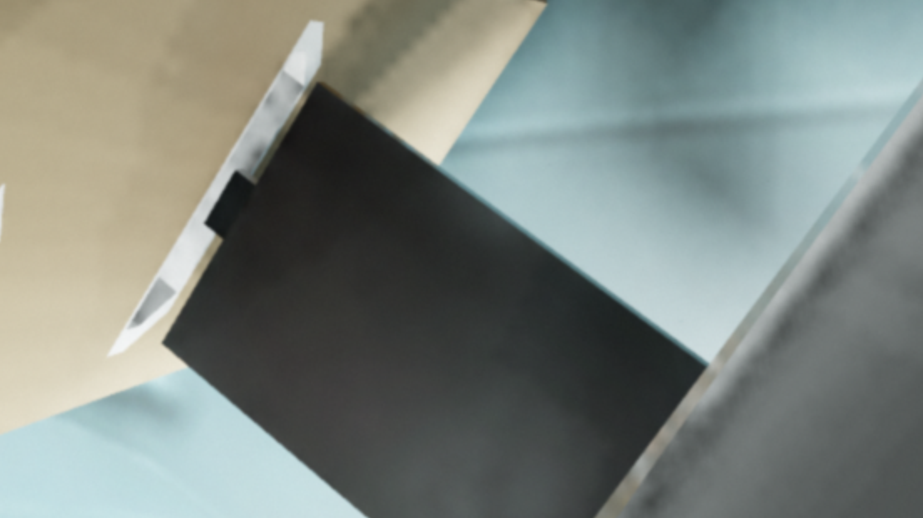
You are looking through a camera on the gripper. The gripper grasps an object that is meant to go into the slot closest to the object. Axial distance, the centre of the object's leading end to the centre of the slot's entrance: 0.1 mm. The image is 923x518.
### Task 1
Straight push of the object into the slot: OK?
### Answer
Yes. It's lined up and straight, so slide it straight in.
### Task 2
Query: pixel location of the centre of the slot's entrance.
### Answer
[223, 194]
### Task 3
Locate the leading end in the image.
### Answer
[223, 196]
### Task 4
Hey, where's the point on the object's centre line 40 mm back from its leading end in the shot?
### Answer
[582, 478]
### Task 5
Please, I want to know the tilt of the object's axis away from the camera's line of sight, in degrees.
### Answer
68.5 degrees
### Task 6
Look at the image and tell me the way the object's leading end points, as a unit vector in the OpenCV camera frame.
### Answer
[-0.76, -0.58, 0.28]
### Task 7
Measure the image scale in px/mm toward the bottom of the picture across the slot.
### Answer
11.0
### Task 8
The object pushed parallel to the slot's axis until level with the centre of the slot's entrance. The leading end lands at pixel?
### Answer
[222, 195]
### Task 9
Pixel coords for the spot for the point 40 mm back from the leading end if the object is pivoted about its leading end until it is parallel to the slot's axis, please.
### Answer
[577, 485]
